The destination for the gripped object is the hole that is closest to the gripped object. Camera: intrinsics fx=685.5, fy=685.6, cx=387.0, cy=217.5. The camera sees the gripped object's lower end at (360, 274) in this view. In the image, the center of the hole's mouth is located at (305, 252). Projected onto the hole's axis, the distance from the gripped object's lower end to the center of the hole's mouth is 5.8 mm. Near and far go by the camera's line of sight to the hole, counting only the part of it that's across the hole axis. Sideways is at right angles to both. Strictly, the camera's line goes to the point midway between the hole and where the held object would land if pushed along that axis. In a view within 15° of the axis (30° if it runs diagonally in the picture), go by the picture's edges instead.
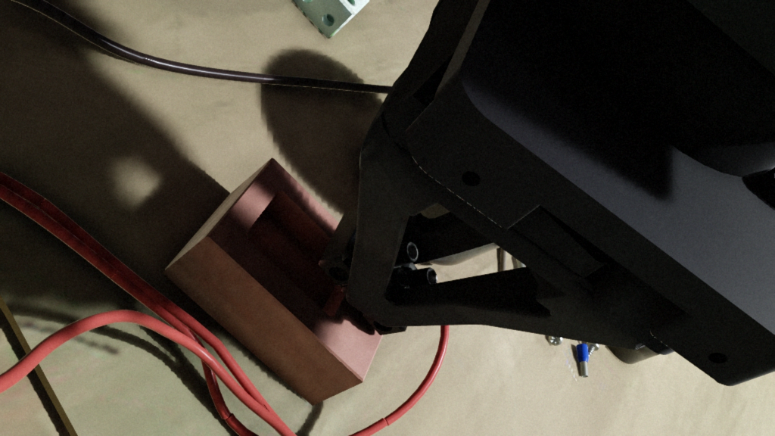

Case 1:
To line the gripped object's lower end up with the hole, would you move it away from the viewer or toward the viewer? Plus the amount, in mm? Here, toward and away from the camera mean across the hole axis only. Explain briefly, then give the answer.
Leading end at (360, 274), hole at (305, 252)
Gap along the axis ≈ 5.8 mm
Pushed straight in, it lands at (347, 282)
Its miss has a component of 18.9 px away from the viewer
Scale that way ≈ 2.38 px/mm
Offset = 18.9 / 2.38 = 7.9 mm
Final answer: toward, 7.9 mm
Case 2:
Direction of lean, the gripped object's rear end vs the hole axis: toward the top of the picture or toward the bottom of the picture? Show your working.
Leading end at (360, 274)
10 mm back along its center line: (388, 268)
If it were straight, that would be at (384, 260)
The difference has a component of 9.0 px toward the bottom of the picture
At about 3.62 px/mm, that's 9.0 / 3.62 = 2.5 mm
Its rear end leans asin(2.5 / 10) = 14° that way, so its leading end points toward the top of the picture
Final answer: down
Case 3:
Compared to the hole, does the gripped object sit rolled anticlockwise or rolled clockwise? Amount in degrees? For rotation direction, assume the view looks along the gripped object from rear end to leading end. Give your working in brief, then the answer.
Across its leading end, its midline runs from (329, 237) to (390, 310)
Matched to the hole, that would run from (331, 233) to (388, 314)
So it's rolled about 6° anticlockwise
Final answer: anticlockwise, 6 deg
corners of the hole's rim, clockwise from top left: (280, 188), (359, 266), (332, 319), (243, 236)
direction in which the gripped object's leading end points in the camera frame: [-0.79, 0.22, 0.58]
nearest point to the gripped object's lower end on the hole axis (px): (318, 243)
